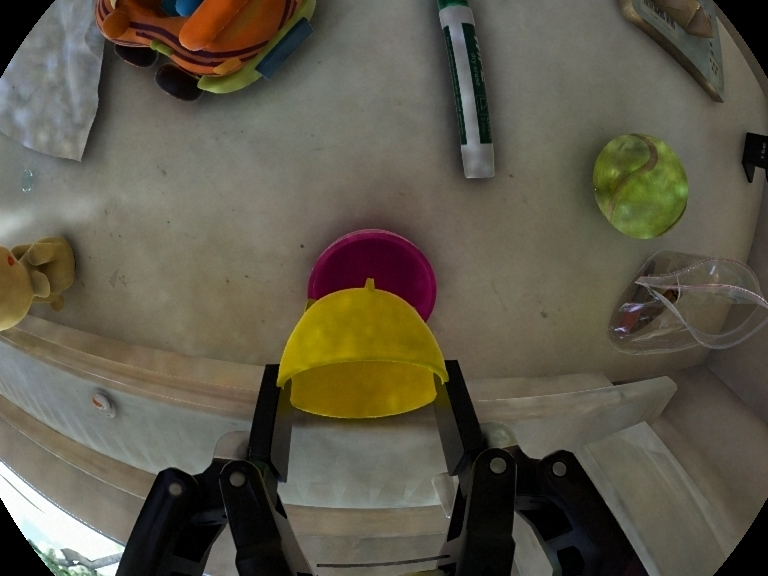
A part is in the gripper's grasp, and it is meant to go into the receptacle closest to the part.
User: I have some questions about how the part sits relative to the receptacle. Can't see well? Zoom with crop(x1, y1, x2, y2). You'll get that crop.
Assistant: crop(220, 170, 510, 460)
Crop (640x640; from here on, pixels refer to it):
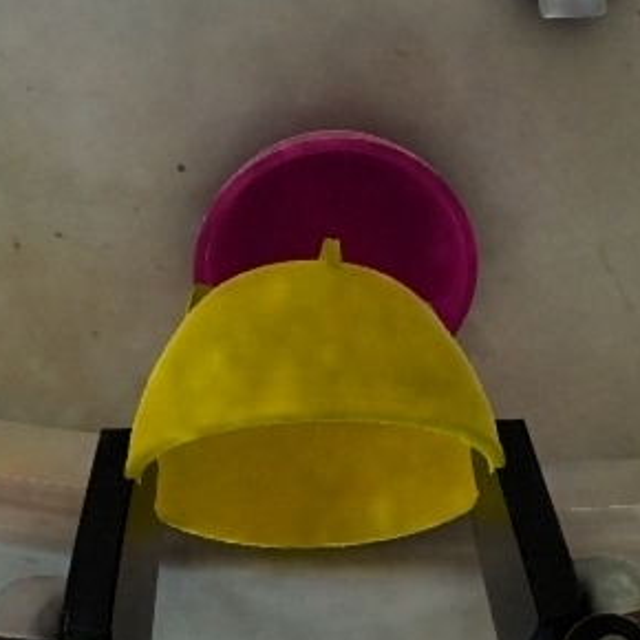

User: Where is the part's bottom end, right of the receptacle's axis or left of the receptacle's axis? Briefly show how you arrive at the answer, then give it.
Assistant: Leading end at (308, 318), receptacle at (337, 281)
Gap along the axis ≈ 14.9 mm
Pushed straight in, it lands at (306, 282)
Its miss has a component of 30.2 px left
Scale that way ≈ 4.95 px/mm
Offset = 30.2 / 4.95 = 6.1 mm
Answer: Left

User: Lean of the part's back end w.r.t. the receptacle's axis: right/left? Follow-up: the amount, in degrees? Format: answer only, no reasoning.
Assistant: Left, 2°

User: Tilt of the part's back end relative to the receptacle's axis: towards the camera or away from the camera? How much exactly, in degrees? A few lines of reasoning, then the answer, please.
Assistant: If it were straight, the part would be seen about 29° from end-on
It's seen about 55° from end-on
Its back end leans 55 - 29 = 26° away from the camera, so its leading end points towards the camera
Answer: Away, 26°
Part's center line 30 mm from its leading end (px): (315, 472)
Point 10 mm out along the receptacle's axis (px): (340, 305)
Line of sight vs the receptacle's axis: 26°
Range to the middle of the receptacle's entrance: 13.5 cm
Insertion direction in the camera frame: [-0.10, -0.41, 0.91]
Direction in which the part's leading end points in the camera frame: [-0.08, -0.76, 0.64]
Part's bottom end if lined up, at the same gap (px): (342, 317)
